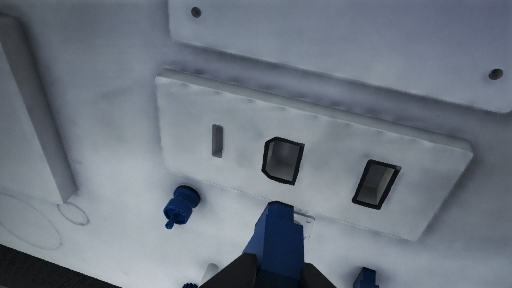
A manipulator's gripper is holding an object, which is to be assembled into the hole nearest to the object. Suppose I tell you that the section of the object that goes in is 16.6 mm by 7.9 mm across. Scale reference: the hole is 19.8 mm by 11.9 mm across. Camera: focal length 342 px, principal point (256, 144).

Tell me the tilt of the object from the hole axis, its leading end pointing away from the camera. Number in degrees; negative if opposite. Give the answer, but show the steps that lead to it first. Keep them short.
Leading end at (272, 217)
20 mm back along its center line: (269, 272)
If it were straight, that would be at (255, 269)
The difference has a component of 1.5 px towards the camera
At about 1.88 px/mm, that's 1.5 / 1.88 = 0.8 mm
Its tail end leans asin(0.8 / 20) = 2° that way, so its leading end points away from the camera
=> +2

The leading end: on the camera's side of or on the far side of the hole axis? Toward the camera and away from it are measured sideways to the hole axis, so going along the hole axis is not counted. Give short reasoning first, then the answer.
Leading end at (272, 217), hole at (281, 161)
Gap along the axis ≈ 29.1 mm
Pushed straight in, it lands at (290, 162)
Its miss has a component of 1.8 px towards the camera
Scale that way ≈ 1.88 px/mm
Offset = 1.8 / 1.88 = 1.0 mm
=> Camera's side

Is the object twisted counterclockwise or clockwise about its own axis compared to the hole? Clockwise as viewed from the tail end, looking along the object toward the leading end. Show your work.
Across its leading end, its midline runs from (261, 214) to (283, 221)
Matched to the hole, that would run from (260, 216) to (284, 219)
So it's rolled about 15° clockwise
=> Clockwise

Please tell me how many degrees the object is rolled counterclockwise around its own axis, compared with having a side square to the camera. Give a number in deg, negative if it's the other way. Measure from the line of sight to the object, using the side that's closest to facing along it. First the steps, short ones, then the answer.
Across its leading end, its midline runs from (261, 214) to (283, 221)
Square to the camera, that would run from (260, 216) to (284, 218)
So it's rolled about 20° clockwise
=> -20

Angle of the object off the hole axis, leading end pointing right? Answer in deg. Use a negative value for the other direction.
-11

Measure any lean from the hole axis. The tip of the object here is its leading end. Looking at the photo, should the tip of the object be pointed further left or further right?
It should be pointed further right.
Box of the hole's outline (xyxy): [264, 138, 300, 182]
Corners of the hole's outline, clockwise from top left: (270, 138), (300, 146), (291, 182), (264, 175)
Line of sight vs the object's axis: 50°
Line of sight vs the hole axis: 42°
